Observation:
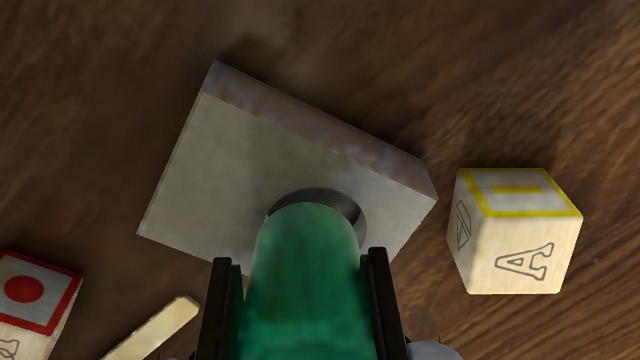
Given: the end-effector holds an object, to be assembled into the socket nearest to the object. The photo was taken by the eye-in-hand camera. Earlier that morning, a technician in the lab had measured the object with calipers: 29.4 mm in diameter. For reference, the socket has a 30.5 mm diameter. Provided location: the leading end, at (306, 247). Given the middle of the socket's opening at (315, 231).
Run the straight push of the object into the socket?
No. Tilt the object's back end 9 degrees away from the camera, pivoting on its leading end. Move the object 2.6 mm right and 1.5 mm towards the camera. Then slide it straight in.
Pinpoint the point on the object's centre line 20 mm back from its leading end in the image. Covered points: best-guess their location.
(307, 286)
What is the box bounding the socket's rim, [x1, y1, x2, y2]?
[263, 187, 366, 271]
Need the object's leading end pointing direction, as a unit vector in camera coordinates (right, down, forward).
[-0.03, -0.36, 0.93]
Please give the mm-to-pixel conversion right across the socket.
3.4
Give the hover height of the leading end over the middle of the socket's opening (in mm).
5.8
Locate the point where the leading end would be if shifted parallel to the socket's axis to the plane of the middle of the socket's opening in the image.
(306, 235)
